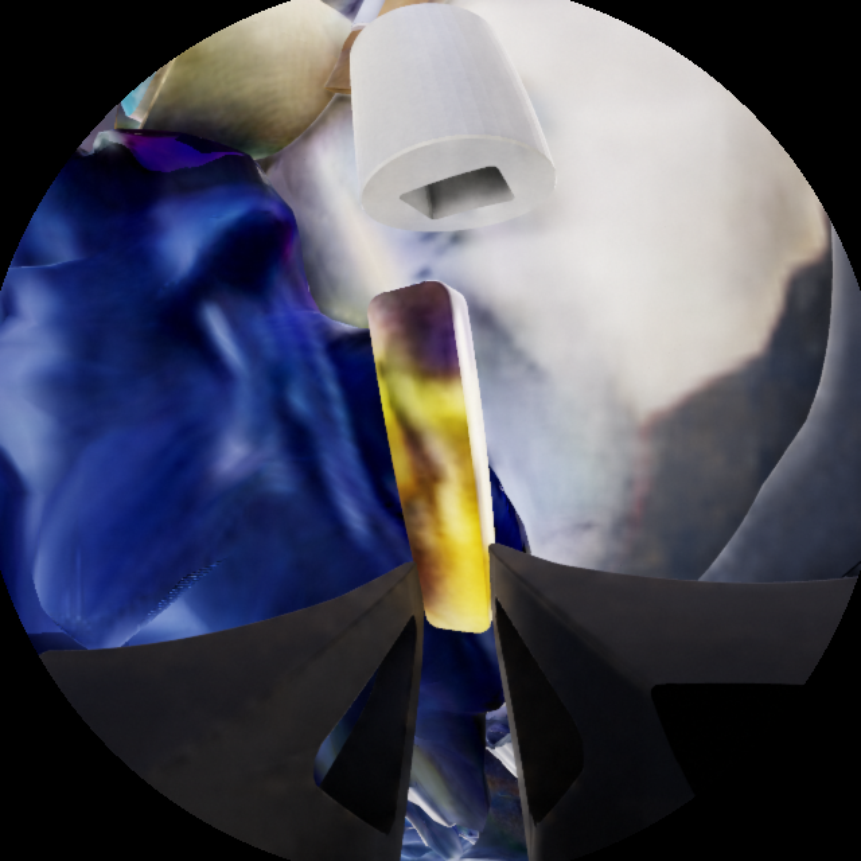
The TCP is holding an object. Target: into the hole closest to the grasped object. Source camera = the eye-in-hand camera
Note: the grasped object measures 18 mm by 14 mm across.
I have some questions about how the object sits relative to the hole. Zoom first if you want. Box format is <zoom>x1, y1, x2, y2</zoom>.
<zoom>210, 140, 700, 630</zoom>
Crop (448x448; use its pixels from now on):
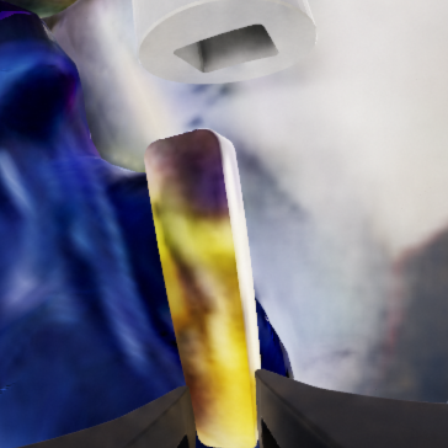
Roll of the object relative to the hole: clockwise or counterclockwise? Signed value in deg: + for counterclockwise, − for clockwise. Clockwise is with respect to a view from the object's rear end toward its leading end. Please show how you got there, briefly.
Across its leading end, its midline runs from (158, 146) to (222, 130)
Matched to the hole, that would run from (160, 146) to (220, 129)
So it's rolled about 7° clockwise
=> -7
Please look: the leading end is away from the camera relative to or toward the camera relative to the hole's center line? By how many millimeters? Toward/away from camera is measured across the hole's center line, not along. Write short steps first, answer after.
Leading end at (188, 138), hole at (228, 51)
Gap along the axis ≈ 18.0 mm
Pushed straight in, it lands at (179, 70)
Its miss has a component of 12.4 px away from the camera
Scale that way ≈ 1.88 px/mm
Offset = 12.4 / 1.88 = 6.6 mm
=> Away, 6.6 mm
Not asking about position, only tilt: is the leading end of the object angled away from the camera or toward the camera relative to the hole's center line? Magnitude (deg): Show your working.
If it were straight, the object would be seen about 77° from end-on
It's seen about 76° from end-on
Its rear end leans 77 - 76 = 1° toward the camera, so its leading end points away from the camera
=> Away, 1 degree
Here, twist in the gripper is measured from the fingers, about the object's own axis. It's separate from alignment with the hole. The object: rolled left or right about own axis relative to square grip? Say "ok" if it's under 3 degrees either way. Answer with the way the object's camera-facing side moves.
Left
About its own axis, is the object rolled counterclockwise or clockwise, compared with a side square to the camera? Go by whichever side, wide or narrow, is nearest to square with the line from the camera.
Counterclockwise
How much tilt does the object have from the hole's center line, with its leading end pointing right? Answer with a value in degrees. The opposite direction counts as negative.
-1
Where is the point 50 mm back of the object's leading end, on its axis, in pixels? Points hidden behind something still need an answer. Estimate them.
(219, 339)
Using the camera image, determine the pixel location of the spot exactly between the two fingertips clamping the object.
(223, 398)
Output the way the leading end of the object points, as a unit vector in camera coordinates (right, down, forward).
[-0.15, -0.97, -0.21]
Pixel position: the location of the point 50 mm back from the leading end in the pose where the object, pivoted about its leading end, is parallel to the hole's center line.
(215, 338)
